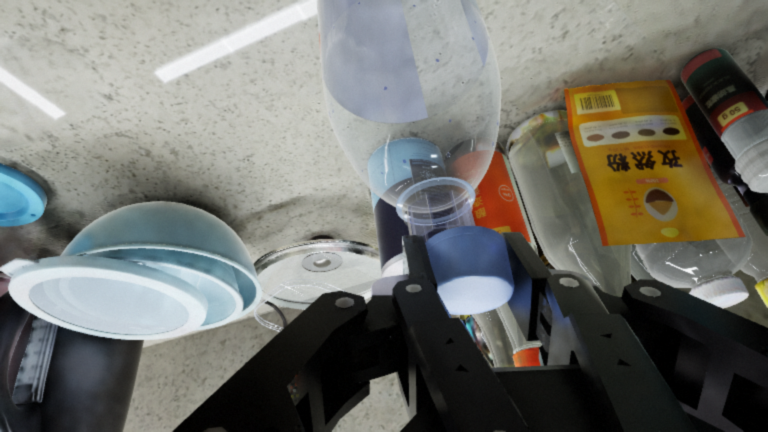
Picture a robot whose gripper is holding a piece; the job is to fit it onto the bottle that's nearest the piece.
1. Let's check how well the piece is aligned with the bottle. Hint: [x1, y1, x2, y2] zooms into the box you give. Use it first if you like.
[380, 170, 530, 320]
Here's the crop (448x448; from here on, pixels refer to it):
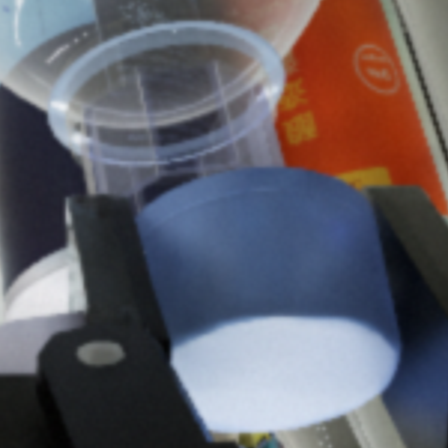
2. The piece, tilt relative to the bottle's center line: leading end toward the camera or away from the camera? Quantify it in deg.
5° away
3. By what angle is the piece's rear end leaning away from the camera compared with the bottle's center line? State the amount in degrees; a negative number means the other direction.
-5
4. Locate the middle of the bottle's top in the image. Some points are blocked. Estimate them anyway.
[191, 215]
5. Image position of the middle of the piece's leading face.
[248, 239]
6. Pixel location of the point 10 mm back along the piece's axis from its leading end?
[259, 312]
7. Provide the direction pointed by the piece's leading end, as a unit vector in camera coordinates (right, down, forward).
[-0.03, -0.79, 0.61]
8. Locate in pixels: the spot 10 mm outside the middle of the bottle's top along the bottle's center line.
[207, 288]
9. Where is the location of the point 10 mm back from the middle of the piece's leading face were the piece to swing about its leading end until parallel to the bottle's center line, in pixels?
[266, 314]
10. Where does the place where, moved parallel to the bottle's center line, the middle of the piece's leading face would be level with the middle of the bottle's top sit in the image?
[239, 205]
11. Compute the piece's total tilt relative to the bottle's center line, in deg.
7
